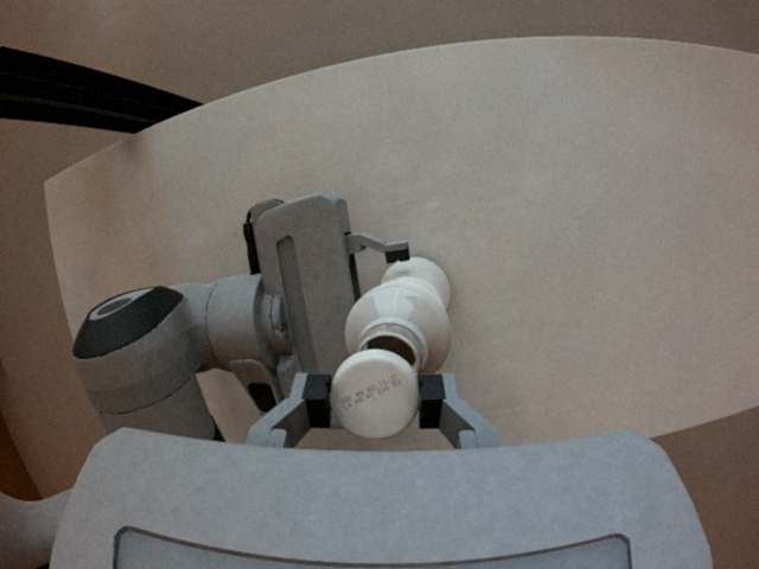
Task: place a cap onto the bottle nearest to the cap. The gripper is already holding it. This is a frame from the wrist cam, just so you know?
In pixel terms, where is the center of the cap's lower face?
[375, 391]
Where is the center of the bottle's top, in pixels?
[387, 362]
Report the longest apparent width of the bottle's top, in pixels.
63
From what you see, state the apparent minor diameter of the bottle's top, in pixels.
57
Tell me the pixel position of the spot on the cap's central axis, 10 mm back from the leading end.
[374, 398]
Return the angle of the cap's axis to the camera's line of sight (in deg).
18
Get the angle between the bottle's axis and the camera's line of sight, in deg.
25
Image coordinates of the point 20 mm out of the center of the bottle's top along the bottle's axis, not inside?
[381, 379]
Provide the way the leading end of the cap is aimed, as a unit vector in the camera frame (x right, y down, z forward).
[0.02, -0.03, 1.00]
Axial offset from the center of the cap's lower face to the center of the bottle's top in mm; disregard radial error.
33.0 mm
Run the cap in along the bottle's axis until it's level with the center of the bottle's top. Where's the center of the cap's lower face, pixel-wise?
[386, 362]
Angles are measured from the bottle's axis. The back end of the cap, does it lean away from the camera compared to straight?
No
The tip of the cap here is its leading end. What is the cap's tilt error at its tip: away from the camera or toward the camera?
The tip is off by 12° away from the camera.
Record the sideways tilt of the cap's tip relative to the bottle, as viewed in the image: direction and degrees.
Left, 5°
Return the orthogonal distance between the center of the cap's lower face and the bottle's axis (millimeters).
0.3
